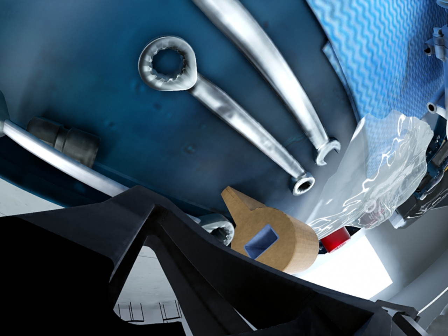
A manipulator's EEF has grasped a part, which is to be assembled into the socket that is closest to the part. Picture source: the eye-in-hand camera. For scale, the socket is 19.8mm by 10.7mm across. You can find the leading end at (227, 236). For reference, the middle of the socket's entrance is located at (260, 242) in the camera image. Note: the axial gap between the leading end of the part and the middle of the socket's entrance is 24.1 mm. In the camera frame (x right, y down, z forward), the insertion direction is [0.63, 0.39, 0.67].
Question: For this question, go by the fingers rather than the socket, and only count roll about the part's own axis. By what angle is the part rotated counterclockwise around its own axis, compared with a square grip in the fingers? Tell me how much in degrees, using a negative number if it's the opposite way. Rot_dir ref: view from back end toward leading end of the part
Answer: 7.4
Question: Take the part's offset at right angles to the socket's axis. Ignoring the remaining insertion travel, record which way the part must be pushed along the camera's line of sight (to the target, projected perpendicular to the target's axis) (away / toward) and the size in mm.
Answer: Toward, 5 mm
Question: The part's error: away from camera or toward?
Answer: Away from the camera.
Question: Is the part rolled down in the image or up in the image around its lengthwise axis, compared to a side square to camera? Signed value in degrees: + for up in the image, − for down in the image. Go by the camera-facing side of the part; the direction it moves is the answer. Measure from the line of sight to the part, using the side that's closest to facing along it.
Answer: -20.6
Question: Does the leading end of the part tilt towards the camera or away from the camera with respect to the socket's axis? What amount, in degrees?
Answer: Towards, 8.2 degrees
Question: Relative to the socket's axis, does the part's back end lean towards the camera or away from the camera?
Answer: Away
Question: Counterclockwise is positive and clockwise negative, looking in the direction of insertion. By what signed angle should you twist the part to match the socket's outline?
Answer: -16.4°
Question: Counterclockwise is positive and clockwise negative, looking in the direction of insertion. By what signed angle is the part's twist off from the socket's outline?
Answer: +16.4°
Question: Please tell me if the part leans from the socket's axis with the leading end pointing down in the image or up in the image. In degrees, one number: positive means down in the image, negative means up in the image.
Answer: 4.1
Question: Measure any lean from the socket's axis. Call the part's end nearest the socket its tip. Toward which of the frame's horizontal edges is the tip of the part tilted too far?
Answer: Toward the bottom edge
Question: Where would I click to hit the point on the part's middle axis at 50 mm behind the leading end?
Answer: (128, 200)
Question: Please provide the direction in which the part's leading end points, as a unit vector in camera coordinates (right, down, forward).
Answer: [0.72, 0.44, 0.54]
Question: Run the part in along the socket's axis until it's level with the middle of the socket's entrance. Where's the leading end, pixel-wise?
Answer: (253, 241)
